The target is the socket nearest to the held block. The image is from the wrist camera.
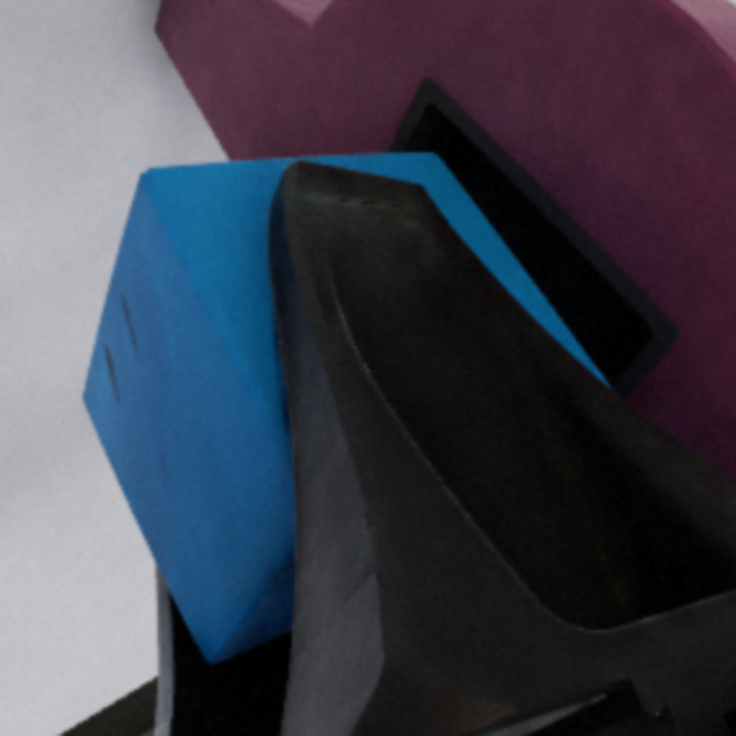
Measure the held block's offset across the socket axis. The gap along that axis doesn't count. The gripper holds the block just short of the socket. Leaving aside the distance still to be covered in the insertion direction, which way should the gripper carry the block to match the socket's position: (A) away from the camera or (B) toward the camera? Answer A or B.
B

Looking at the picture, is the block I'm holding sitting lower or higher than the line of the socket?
lower

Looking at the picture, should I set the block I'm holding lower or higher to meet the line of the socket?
higher

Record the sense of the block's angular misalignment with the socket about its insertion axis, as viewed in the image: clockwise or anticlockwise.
clockwise

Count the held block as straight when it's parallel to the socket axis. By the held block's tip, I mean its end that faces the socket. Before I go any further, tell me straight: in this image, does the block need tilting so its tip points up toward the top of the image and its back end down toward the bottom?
Yes

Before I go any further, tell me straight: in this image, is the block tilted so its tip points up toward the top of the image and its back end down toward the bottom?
No
